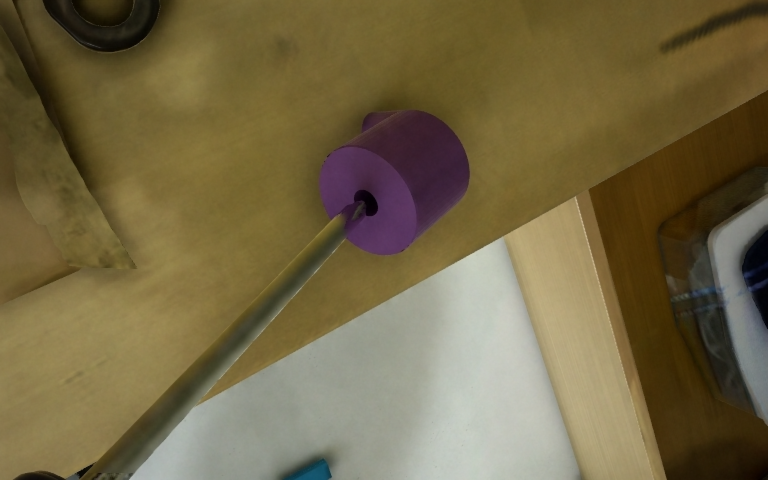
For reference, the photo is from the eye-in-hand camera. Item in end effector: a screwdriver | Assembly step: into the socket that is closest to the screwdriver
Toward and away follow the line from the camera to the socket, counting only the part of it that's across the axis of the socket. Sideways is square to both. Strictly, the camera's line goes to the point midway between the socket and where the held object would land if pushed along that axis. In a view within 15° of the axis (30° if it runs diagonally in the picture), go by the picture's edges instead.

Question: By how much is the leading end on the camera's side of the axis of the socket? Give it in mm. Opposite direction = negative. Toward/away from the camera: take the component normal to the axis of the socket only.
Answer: 0
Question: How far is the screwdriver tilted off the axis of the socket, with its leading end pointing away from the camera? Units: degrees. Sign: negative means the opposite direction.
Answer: 7
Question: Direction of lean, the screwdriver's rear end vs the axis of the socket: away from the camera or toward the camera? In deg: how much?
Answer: toward, 7°
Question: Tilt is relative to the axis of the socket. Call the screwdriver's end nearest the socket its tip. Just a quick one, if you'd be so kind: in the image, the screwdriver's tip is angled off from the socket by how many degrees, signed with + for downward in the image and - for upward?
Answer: -7°
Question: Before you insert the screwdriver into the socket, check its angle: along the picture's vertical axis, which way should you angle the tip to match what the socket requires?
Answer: Down
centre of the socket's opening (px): (365, 203)
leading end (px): (362, 204)
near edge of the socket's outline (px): (374, 197)
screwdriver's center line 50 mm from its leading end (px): (263, 310)
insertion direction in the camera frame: [0.57, -0.47, 0.68]
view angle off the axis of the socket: 47°
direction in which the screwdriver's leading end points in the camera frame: [0.41, -0.51, 0.75]
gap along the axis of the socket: 2 mm
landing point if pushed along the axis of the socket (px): (365, 201)
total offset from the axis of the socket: 0 mm
